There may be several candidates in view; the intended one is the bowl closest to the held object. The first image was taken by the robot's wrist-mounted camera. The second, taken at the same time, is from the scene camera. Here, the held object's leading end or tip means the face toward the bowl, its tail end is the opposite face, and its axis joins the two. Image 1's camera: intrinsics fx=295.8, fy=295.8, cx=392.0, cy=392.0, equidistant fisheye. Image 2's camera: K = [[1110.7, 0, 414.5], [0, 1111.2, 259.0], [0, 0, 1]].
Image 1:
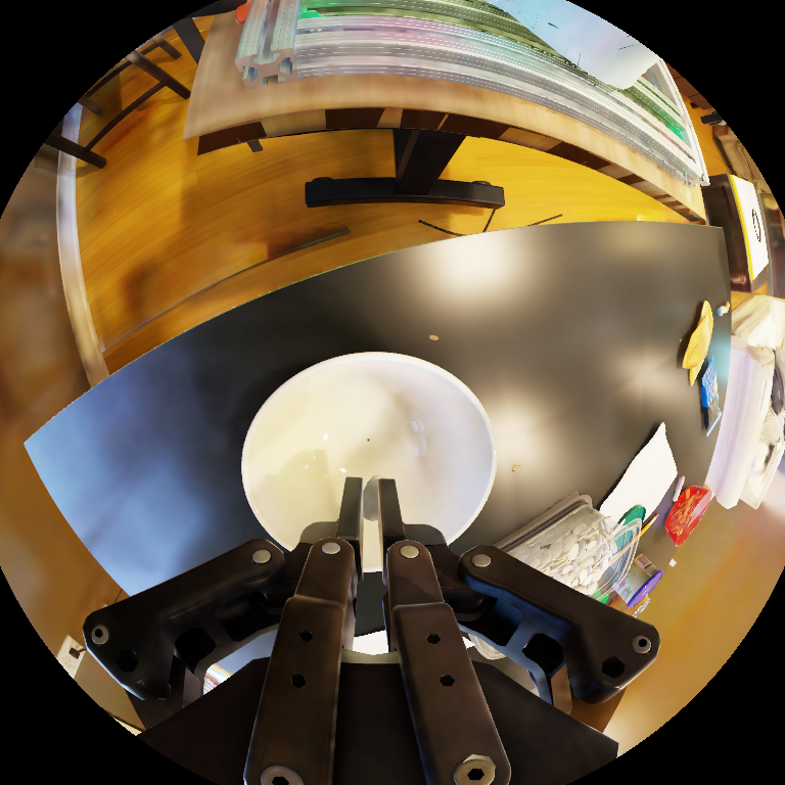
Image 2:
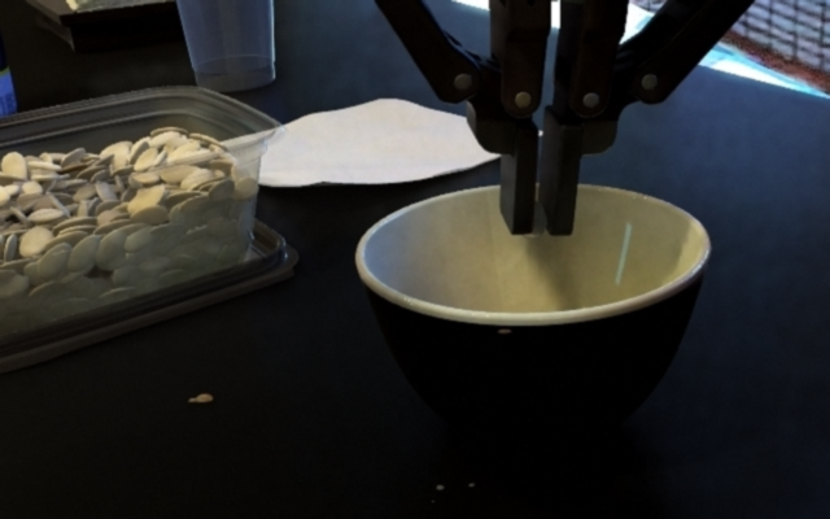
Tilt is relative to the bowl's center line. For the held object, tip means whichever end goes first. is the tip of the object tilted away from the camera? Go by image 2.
yes
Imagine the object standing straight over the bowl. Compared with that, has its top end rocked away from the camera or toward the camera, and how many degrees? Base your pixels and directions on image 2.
Toward the camera, 15.3 degrees.
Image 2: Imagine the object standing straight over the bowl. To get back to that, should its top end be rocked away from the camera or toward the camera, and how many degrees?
Away from the camera, 15.3 degrees.
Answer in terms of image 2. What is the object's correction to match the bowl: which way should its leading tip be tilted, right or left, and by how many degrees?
Right, 3.8 degrees
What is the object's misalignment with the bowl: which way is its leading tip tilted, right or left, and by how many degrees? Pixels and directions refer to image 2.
Left, 3.8 degrees
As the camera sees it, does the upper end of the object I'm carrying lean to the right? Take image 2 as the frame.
Yes
